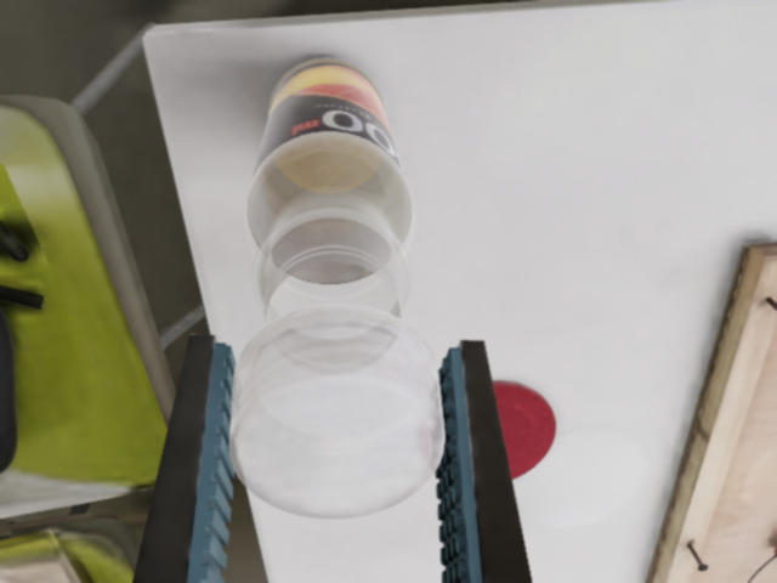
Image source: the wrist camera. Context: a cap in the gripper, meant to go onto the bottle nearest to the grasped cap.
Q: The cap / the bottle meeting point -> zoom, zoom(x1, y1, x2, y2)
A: zoom(170, 230, 490, 550)
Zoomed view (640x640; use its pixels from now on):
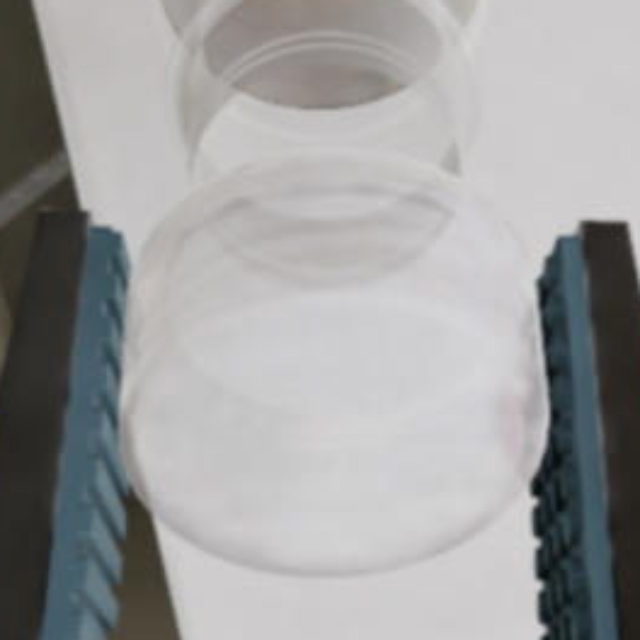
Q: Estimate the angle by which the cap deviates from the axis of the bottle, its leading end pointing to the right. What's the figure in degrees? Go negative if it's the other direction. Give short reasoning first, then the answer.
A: Leading end at (333, 301)
20 mm back along its center line: (337, 451)
If it were straight, that would be at (335, 437)
The difference has a component of 1.6 px to the right
At about 10.94 px/mm, that's 1.6 / 10.94 = 0.1 mm
Its rear end leans asin(0.1 / 20) = 0° that way
=> 0
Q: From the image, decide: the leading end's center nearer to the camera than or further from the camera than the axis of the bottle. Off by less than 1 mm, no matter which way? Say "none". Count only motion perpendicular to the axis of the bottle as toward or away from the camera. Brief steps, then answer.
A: Leading end at (333, 301), bottle at (327, 169)
Gap along the axis ≈ 25.0 mm
Pushed straight on, it lands at (330, 174)
Its miss has a component of 4.4 px further from the camera
Scale that way ≈ 6.97 px/mm
Offset = 4.4 / 6.97 = 0.6 mm
=> none
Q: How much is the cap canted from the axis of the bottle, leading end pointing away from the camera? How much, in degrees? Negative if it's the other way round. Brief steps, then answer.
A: If it were straight, the cap would be seen about 38° from end-on
It's seen about 43° from end-on
Its rear end leans 43 - 38 = 5° further from the camera, so its leading end points nearer to the camera
=> -5
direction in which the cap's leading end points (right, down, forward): [-0.09, -0.58, 0.81]
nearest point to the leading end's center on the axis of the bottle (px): (329, 297)
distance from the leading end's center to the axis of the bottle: 0.7 mm
